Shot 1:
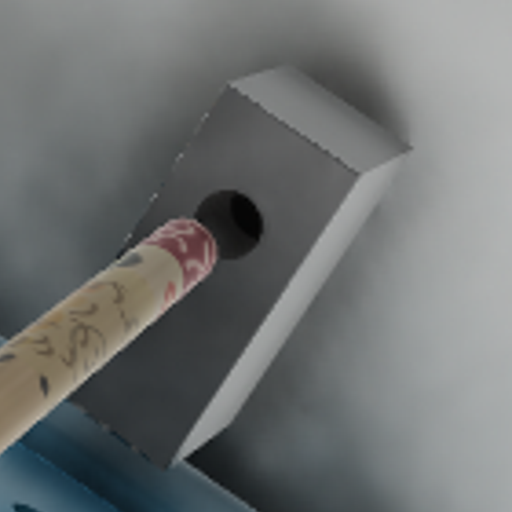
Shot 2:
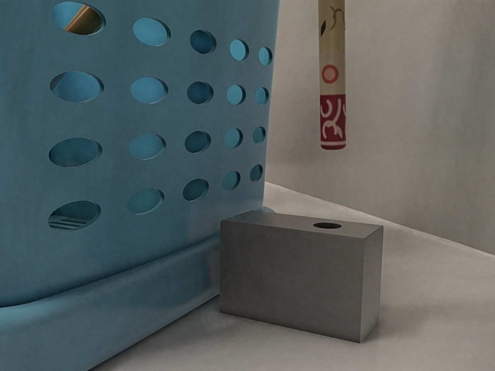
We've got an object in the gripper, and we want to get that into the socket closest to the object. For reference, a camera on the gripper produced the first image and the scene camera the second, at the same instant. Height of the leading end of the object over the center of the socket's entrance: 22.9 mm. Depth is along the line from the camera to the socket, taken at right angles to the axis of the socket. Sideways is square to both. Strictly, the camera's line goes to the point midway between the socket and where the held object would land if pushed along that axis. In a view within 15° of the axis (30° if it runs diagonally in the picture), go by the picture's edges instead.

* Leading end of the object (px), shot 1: (187, 248)
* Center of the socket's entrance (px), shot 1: (228, 224)
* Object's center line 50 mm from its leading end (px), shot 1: (53, 356)
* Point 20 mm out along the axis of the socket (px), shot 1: (179, 248)
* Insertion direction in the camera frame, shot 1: [0.41, -0.08, 0.91]
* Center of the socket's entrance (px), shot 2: (327, 225)
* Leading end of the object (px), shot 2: (333, 149)
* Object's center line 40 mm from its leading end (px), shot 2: (331, 4)
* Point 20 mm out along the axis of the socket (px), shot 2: (329, 158)
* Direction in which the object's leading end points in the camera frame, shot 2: [0.04, 0.98, 0.18]
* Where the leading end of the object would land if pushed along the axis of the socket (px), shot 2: (330, 226)
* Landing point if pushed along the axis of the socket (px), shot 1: (242, 221)

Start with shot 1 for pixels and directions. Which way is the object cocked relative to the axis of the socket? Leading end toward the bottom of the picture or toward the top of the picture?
Up

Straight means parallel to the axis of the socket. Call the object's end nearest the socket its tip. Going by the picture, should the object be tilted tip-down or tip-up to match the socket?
tip-down

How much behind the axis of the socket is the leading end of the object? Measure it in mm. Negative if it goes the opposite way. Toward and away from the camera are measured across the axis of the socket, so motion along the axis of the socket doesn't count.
-2

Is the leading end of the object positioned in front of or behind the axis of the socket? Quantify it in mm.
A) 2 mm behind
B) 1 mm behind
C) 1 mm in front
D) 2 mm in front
D

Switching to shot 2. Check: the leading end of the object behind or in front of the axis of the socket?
In front

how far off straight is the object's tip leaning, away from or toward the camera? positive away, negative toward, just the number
+3°

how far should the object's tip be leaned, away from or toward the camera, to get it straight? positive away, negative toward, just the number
-3°
